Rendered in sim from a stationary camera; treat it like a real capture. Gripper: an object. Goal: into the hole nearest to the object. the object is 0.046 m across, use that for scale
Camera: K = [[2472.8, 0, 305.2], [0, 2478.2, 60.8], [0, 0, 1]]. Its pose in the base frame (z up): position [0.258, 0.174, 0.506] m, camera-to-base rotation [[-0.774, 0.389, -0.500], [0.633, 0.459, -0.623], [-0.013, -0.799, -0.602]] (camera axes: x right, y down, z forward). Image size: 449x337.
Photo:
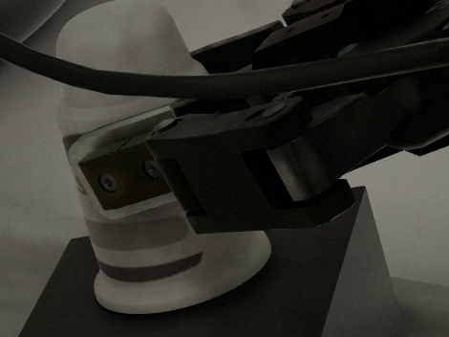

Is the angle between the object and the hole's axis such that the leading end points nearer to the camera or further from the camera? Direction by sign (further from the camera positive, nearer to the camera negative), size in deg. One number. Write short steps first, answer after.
Leading end at (183, 270)
50 mm back along its center line: (130, 90)
If it were straight, that would be at (128, 90)
The difference has a component of 0.2 px nearer to the camera
At about 1.27 px/mm, that's 0.2 / 1.27 = 0.2 mm
Its tail end leans asin(0.2 / 50) = 0° that way
Final answer: 0
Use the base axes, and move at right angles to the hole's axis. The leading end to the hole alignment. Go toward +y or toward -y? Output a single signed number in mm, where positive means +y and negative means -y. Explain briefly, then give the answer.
Move to the right ≈ -0.5 mm, along [-0.89, 0.43, 0.18]
Move further from the camera ≈ 5.7 mm, along [-0.46, -0.82, -0.34]
y: -0.5 × 0.43 + 5.7 × -0.82 = -4.9 mm
Final answer: -4.9
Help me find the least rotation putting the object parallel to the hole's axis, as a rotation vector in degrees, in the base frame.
[0, 0, 0]
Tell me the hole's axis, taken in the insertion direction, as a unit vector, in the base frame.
[0.00, 0.38, -0.92]
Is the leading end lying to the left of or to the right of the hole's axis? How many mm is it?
0.5 mm right
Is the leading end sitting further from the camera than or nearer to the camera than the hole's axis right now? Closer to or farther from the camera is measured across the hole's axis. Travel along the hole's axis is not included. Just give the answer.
nearer
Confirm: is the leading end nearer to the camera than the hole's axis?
yes
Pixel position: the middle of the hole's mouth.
(181, 272)
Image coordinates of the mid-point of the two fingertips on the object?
(139, 141)
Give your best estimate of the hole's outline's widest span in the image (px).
183
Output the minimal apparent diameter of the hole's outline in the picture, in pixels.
70
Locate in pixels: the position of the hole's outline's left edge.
(94, 299)
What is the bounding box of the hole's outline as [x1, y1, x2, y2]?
[94, 230, 269, 316]
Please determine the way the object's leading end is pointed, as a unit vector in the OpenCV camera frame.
[0.24, 0.91, 0.32]
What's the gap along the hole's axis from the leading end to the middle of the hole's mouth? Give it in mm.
2.6 mm
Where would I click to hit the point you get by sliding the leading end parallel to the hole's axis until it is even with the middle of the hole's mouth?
(186, 279)
